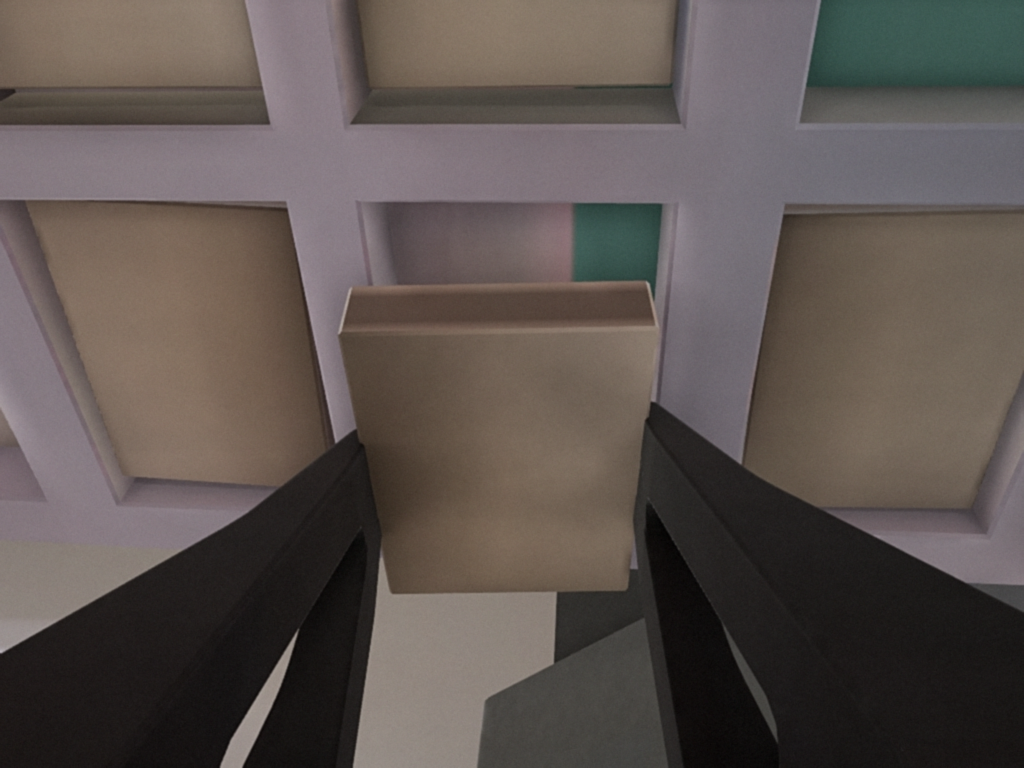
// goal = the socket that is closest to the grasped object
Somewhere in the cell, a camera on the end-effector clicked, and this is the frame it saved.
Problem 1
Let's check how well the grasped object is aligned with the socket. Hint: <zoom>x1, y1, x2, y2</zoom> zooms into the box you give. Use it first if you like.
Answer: <zoom>180, 70, 800, 690</zoom>
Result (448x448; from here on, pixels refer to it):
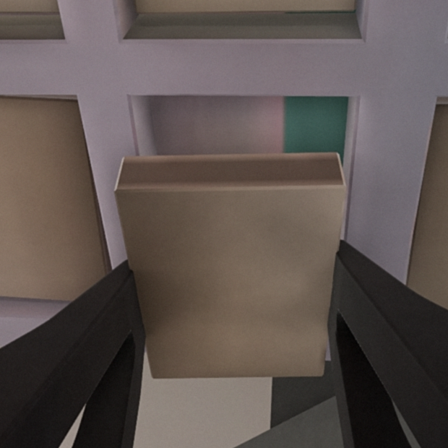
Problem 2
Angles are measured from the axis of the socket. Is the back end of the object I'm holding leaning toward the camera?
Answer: No.
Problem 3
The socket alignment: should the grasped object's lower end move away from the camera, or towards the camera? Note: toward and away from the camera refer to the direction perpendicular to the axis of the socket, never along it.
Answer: Towards
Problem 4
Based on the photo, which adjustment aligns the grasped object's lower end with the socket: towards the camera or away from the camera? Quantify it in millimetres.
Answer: Towards, 5.5 mm
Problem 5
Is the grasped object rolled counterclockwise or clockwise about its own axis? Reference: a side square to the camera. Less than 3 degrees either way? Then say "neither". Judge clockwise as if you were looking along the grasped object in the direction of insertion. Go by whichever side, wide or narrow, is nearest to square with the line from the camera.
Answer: neither
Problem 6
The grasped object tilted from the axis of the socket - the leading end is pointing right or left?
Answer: Left
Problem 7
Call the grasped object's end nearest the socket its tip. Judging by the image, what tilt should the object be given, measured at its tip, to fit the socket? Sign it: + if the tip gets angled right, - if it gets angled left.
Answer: 5°
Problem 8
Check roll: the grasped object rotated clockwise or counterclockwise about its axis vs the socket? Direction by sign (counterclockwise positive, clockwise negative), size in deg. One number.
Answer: -1
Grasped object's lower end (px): (234, 260)
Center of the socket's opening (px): (245, 225)
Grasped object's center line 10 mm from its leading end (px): (234, 298)
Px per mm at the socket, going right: 4.9
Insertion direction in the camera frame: [0.08, -0.60, 0.80]
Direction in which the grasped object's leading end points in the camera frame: [0.00, -0.66, 0.75]
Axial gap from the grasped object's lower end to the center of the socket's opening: 4.8 mm
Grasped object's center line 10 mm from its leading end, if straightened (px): (229, 294)
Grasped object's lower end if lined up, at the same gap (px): (244, 240)
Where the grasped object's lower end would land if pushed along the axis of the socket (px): (236, 245)
